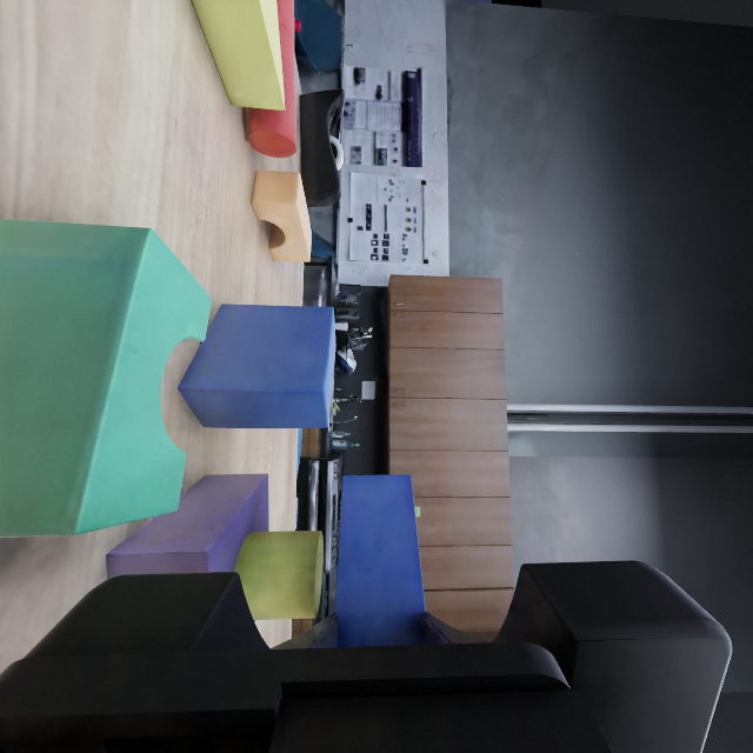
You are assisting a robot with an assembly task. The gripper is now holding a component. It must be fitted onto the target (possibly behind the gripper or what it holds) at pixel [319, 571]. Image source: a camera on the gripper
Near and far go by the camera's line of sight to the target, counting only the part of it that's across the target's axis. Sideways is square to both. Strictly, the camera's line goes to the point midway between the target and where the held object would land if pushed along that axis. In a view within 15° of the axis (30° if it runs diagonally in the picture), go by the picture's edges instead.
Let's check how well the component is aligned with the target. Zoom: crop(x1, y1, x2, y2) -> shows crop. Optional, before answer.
crop(170, 420, 460, 710)
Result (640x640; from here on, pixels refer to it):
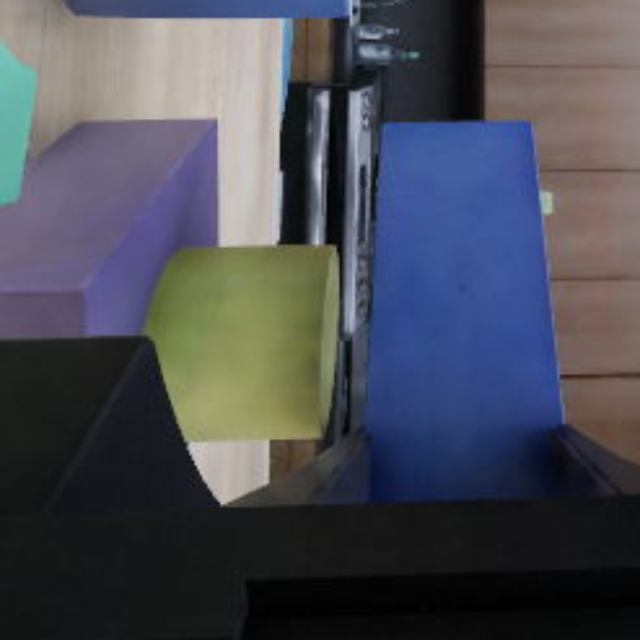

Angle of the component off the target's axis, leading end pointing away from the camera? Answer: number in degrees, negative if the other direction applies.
3

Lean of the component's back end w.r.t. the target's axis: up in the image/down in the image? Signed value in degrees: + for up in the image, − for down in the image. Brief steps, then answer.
Leading end at (385, 340)
30 mm back along its center line: (509, 337)
If it were straight, that would be at (508, 337)
The difference has a component of 0.0 px up in the image
At about 4.9 px/mm, that's 0.0 / 4.9 = 0.0 mm
Its back end leans asin(0.0 / 30) = 0° that way
Answer: 0

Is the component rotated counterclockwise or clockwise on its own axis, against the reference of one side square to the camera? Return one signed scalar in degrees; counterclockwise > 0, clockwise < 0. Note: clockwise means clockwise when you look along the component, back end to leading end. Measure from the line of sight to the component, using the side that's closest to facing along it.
-11

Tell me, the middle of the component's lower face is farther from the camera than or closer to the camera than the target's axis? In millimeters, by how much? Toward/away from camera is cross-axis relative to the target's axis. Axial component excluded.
Unclear from this view: probably between 2.0 mm closer and 23.0 mm farther. I'd look again from closer, or from another side.

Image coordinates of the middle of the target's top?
(331, 334)

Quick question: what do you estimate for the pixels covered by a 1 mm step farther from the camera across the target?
0.4

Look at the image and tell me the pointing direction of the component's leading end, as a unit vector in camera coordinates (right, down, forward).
[-1.00, 0.02, -0.01]

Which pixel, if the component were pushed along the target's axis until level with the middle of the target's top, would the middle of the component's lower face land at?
(332, 342)

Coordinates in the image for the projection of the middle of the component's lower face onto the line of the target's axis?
(385, 333)

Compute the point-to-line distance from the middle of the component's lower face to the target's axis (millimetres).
4.1 mm
